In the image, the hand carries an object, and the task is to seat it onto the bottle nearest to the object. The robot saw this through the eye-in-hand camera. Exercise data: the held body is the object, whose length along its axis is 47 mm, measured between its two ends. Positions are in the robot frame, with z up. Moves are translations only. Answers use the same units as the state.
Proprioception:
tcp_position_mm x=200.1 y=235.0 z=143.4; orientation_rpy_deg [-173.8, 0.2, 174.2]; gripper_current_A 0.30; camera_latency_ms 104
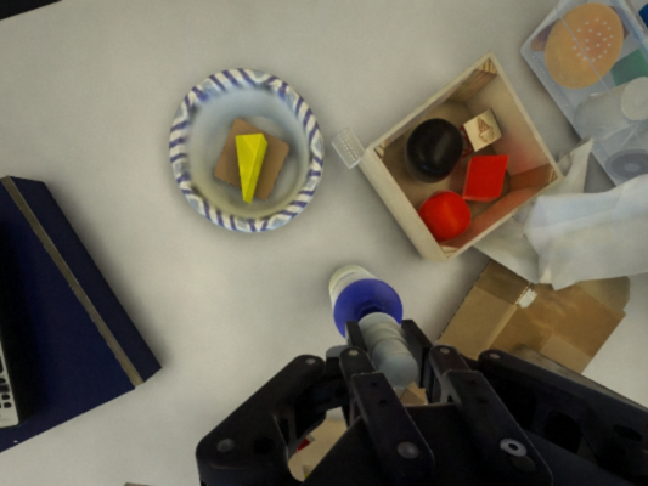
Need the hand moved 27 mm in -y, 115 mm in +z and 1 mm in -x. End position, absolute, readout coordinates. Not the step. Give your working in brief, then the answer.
Now at x=200.1 y=235.0 z=143.4
Move by x=-1.0 y=-27.0 z=115.0
x: 200.1 - 1.0 = 199.1
y: 235.0 - 27.0 = 208.0
z: 143.4 + 115.0 = 258.4
Final answer: x=199.1 y=208.0 z=258.4
